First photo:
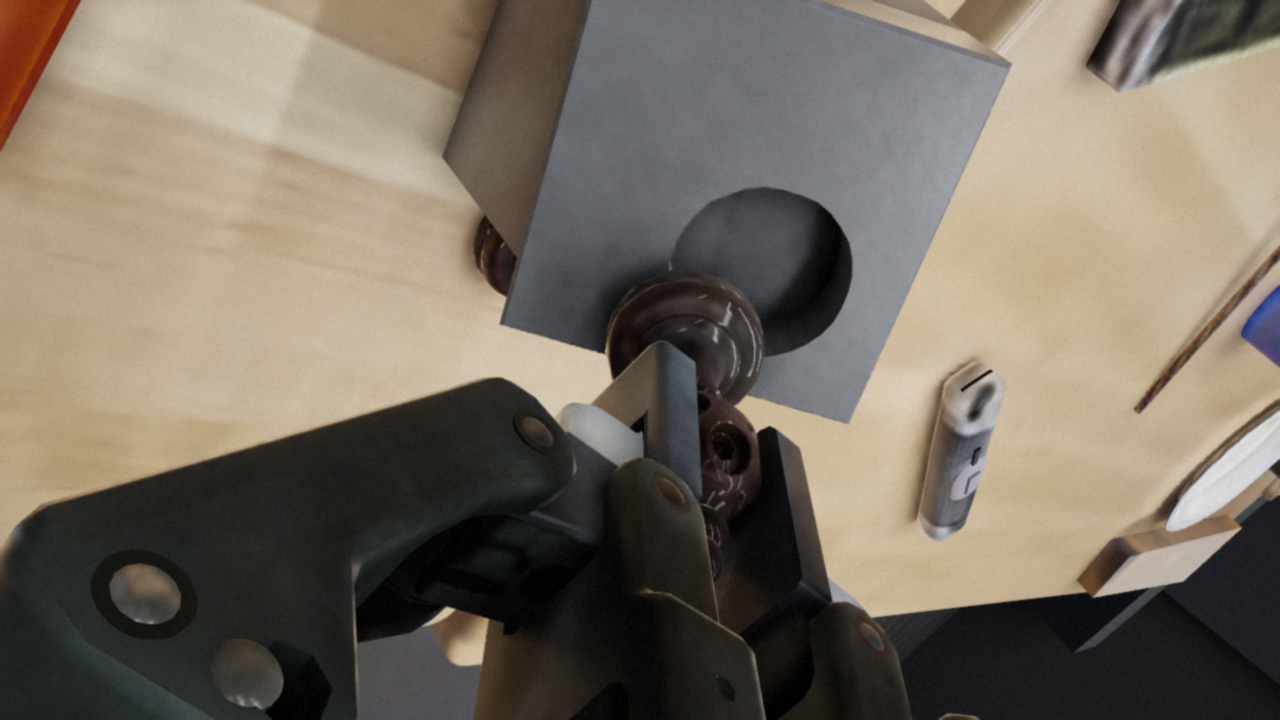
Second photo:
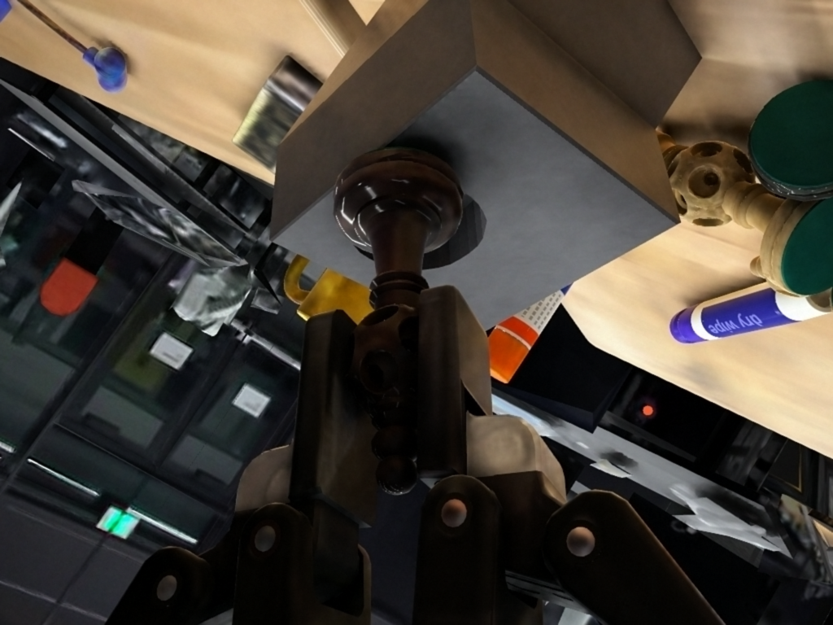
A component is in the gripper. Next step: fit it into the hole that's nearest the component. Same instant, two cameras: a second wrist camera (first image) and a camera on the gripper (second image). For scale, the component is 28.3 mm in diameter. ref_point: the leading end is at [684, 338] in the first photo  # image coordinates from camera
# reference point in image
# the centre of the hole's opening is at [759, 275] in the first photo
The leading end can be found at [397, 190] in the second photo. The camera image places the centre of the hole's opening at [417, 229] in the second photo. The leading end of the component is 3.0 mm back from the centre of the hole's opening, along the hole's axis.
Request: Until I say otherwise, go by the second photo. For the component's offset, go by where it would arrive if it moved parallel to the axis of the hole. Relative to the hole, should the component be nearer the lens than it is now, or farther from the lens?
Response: Farther
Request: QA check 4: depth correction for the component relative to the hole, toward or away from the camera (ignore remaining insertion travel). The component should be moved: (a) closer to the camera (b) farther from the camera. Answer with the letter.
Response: b
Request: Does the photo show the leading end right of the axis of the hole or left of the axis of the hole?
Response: left
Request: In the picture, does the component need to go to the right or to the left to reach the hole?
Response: It needs to go to the right.
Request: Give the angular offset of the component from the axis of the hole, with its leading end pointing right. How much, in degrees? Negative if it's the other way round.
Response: 1
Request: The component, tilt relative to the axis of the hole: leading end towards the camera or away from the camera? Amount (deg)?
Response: away, 1 deg
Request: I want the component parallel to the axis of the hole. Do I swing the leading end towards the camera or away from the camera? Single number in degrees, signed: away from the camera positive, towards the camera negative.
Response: -1
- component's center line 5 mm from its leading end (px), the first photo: [684, 350]
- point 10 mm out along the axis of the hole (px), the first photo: [763, 297]
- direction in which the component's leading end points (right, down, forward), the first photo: [0.03, -0.46, 0.89]
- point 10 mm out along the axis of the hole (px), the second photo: [418, 262]
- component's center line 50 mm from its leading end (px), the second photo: [400, 392]
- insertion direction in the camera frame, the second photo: [-0.03, -0.84, 0.55]
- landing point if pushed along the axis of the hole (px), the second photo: [397, 180]
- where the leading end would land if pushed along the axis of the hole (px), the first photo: [684, 331]
